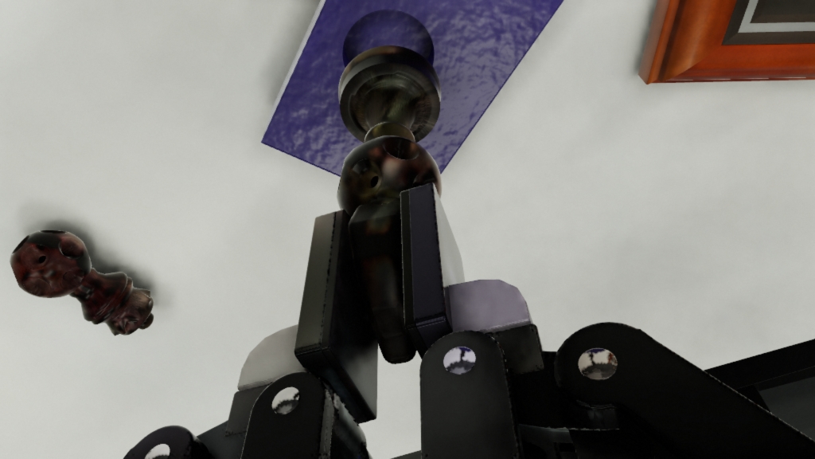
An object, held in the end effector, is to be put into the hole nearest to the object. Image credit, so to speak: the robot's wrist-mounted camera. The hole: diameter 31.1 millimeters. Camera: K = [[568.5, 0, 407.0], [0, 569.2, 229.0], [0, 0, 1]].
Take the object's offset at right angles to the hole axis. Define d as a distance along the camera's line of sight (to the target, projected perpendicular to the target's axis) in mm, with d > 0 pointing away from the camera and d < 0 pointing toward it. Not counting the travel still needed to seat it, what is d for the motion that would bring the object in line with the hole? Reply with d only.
2.0
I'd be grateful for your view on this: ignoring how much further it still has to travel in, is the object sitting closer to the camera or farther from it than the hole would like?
closer
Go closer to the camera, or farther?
Farther.
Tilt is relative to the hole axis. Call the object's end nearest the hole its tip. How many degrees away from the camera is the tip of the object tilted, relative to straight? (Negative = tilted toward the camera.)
-5°
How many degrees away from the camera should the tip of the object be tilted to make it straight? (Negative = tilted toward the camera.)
5°
